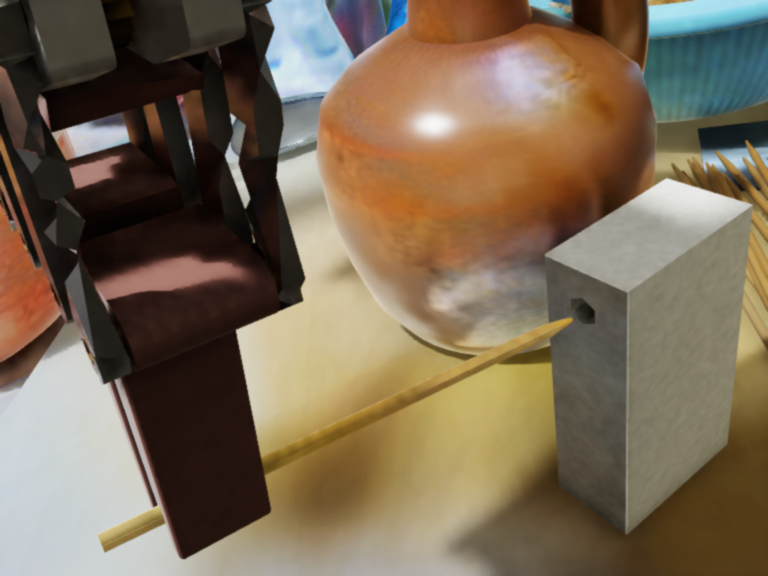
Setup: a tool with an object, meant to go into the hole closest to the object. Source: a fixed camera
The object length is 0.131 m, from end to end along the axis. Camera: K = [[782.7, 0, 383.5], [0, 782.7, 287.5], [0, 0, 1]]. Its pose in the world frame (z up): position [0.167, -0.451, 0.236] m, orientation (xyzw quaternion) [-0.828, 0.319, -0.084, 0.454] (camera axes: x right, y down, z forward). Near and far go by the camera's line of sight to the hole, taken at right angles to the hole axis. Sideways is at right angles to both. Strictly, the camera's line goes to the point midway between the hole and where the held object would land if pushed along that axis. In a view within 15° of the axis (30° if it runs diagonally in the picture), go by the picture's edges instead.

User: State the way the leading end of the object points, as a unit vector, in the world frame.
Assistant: [0.99, -0.06, -0.12]

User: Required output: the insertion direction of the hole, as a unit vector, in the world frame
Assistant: [1.00, 0.00, 0.00]

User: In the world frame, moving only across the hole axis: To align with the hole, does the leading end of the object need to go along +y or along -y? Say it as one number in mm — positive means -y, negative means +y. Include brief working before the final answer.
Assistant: Move down in the image ≈ -0.1 mm, along [0.00, -0.77, -0.64]
Move farther from the camera ≈ 0.8 mm, along [0.00, 0.64, -0.77]
y: -0.1 × -0.77 + 0.8 × 0.64 = 0.6 mm
Final answer: -0.6

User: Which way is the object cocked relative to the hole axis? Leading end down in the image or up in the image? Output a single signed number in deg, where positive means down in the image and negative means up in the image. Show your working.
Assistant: Leading end at (571, 319)
50 mm back along its center line: (425, 388)
If it were straight, that would be at (435, 413)
The difference has a component of 25.6 px up in the image
At about 4.05 px/mm, that's 25.6 / 4.05 = 6.3 mm
Its tail end leans asin(6.3 / 50) = 7° that way, so its leading end points down in the image
Final answer: 7
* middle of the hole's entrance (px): (582, 311)
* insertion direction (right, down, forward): [0.78, -0.45, 0.43]
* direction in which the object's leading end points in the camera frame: [0.83, -0.32, 0.45]
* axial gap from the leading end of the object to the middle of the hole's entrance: 5.4 mm
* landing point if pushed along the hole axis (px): (584, 310)
